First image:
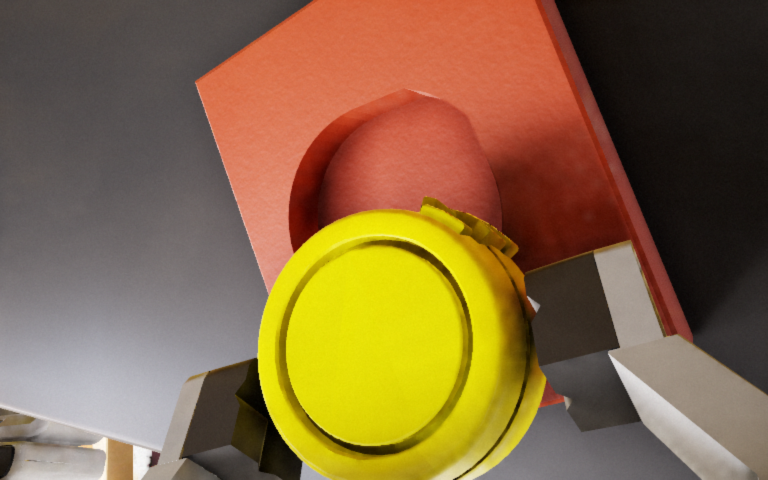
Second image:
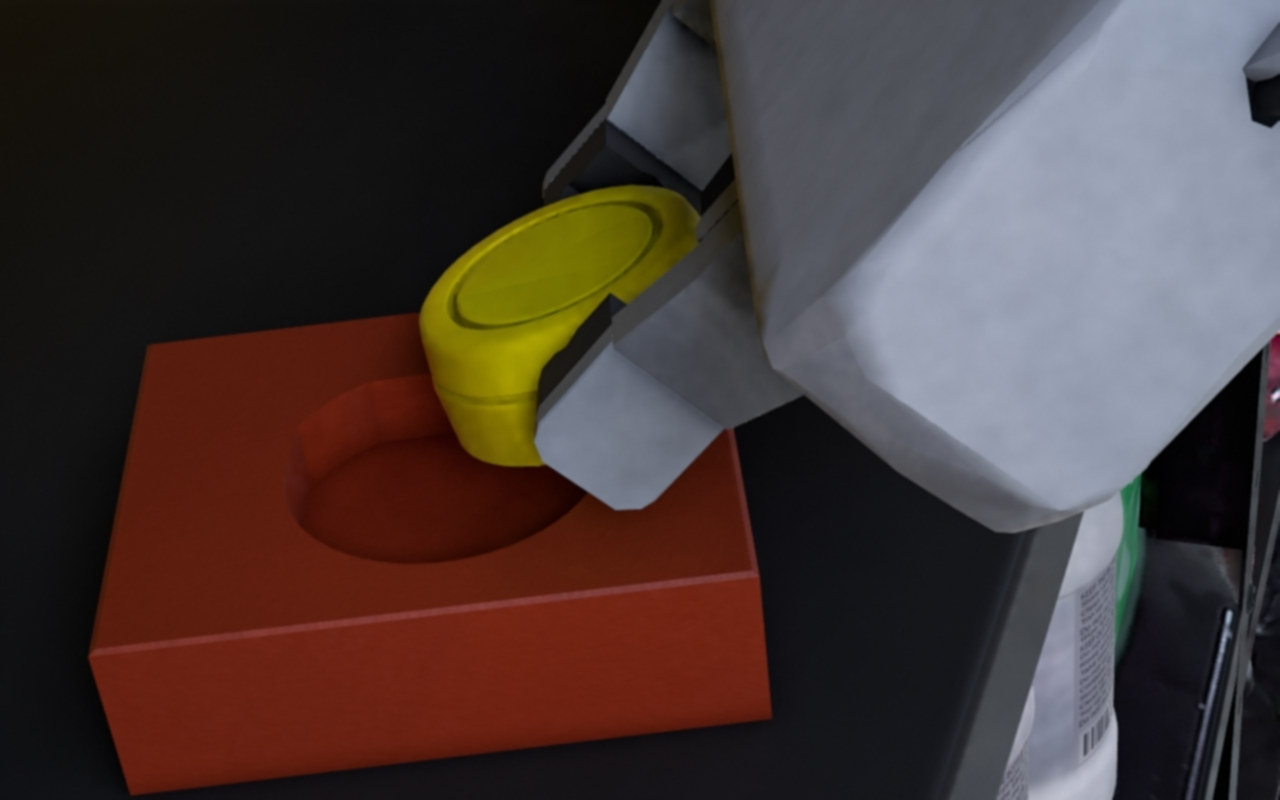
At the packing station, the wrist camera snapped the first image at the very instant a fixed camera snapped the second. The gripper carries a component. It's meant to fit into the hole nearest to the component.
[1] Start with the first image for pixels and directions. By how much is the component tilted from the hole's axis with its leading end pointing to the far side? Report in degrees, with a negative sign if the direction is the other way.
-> 5.4
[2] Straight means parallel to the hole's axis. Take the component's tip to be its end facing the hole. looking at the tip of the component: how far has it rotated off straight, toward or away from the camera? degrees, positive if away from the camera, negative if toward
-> +5.4°
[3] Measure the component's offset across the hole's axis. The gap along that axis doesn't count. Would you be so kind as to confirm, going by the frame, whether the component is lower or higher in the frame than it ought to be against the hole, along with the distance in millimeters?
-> Lower, 24 mm
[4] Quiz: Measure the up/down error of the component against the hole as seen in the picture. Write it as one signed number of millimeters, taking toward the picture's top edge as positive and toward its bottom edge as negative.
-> -24 mm
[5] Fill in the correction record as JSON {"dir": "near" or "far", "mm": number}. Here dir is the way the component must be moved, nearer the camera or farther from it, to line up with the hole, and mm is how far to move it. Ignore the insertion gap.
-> {"dir": "far", "mm": 4}
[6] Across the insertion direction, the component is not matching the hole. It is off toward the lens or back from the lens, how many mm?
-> Toward the lens, 4 mm.
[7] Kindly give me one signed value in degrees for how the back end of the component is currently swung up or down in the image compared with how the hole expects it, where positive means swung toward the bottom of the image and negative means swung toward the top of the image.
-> -16.5°
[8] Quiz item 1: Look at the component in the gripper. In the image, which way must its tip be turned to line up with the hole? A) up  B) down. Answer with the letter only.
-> A
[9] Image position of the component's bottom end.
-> [420, 344]
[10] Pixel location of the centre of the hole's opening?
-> [388, 215]
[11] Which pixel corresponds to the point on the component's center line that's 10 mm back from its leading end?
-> [395, 339]
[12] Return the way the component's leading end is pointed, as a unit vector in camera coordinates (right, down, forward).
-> [0.44, 0.22, 0.87]
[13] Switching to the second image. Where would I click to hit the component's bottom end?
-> [599, 371]
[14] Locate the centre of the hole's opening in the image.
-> [438, 458]
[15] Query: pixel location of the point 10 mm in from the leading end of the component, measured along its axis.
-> [570, 311]
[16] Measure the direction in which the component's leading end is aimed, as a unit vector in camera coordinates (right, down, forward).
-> [0.38, 0.81, 0.46]
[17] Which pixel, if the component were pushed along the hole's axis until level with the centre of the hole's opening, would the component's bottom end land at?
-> [606, 429]
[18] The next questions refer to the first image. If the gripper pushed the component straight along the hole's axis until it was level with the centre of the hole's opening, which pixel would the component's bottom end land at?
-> [441, 331]
